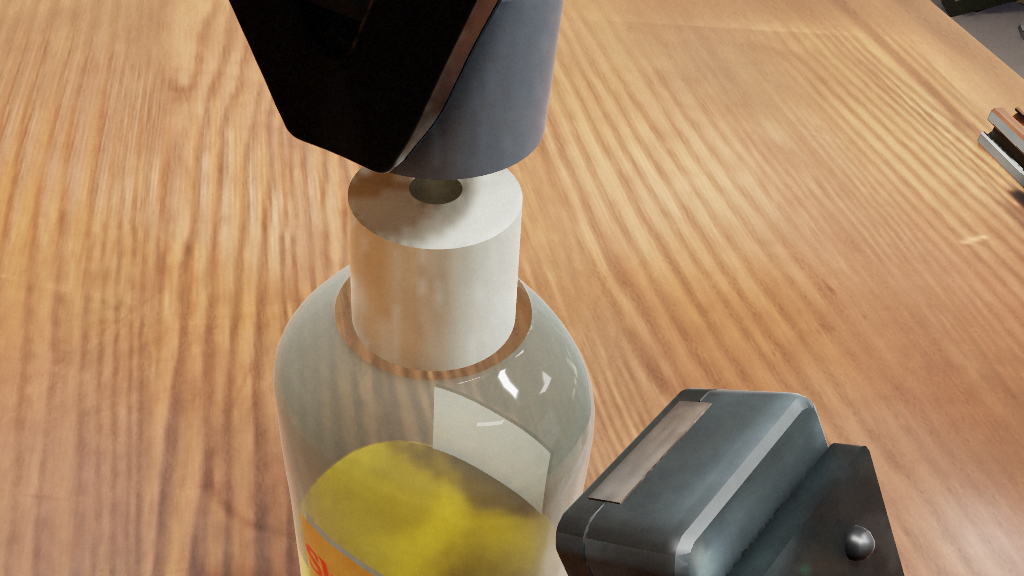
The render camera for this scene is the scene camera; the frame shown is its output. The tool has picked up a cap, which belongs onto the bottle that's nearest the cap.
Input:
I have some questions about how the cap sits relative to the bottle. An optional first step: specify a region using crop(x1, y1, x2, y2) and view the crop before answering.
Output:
crop(250, 20, 600, 370)
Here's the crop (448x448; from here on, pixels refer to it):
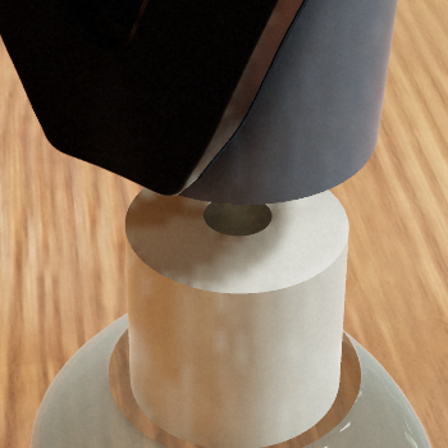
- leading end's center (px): [233, 115]
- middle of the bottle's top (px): [237, 215]
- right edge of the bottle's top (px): [350, 217]
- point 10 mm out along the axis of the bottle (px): [238, 142]
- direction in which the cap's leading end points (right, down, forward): [-0.11, 0.72, 0.68]
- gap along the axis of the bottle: 13 mm
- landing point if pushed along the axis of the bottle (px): [232, 214]
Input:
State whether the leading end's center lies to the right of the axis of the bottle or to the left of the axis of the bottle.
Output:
left
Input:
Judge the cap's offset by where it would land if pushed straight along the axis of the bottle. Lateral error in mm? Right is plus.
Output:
-1 mm
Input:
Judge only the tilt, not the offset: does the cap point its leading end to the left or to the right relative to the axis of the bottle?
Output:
left
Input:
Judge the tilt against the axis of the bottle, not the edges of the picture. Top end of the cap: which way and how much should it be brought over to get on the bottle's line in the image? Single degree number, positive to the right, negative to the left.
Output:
-2.7°
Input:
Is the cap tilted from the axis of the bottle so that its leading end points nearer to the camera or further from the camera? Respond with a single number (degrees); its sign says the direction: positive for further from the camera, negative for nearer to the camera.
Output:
1.4
